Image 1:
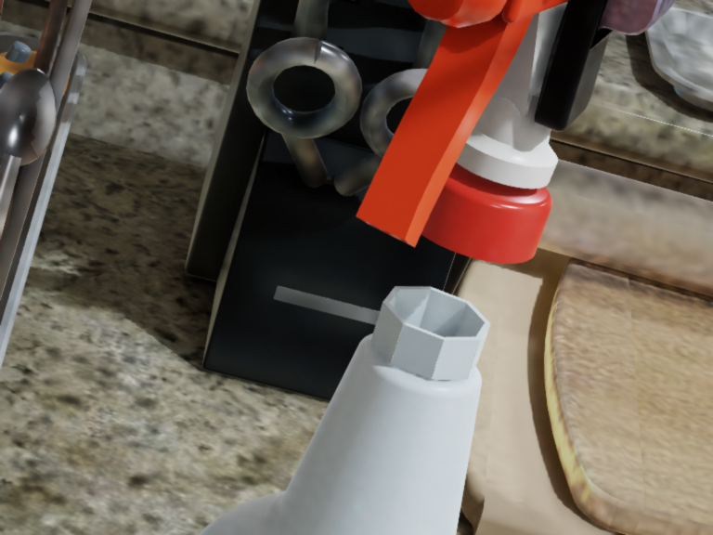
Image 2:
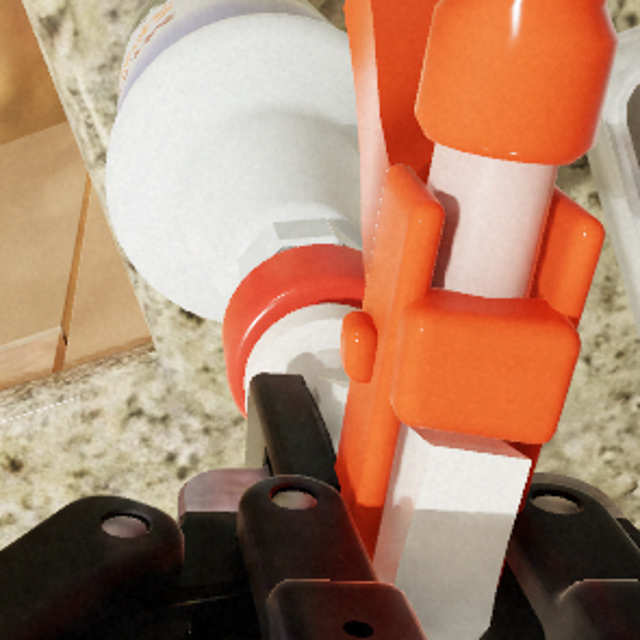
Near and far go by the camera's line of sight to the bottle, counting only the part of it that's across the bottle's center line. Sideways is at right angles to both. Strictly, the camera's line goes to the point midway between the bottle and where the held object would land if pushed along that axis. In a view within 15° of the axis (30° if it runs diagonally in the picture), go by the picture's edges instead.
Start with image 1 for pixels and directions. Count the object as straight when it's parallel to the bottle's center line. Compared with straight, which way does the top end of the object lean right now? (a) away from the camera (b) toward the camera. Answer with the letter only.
a
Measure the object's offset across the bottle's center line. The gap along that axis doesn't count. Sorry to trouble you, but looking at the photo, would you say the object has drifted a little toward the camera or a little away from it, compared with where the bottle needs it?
toward
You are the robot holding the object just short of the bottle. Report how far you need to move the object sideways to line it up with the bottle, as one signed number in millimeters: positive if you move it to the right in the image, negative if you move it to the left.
-1.3 mm
